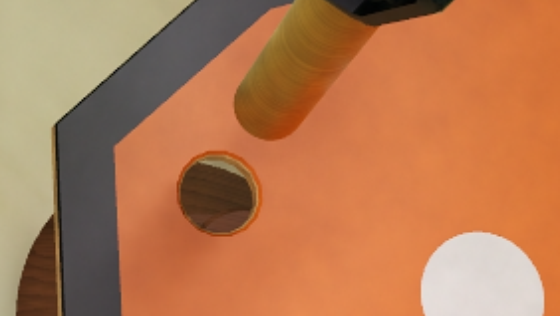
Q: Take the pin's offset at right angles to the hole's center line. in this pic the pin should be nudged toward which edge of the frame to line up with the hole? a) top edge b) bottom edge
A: b
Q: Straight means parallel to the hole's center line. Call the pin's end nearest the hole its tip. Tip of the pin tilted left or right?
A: Right
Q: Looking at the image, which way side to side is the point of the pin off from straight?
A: Right
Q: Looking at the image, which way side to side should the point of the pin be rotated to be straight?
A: Left
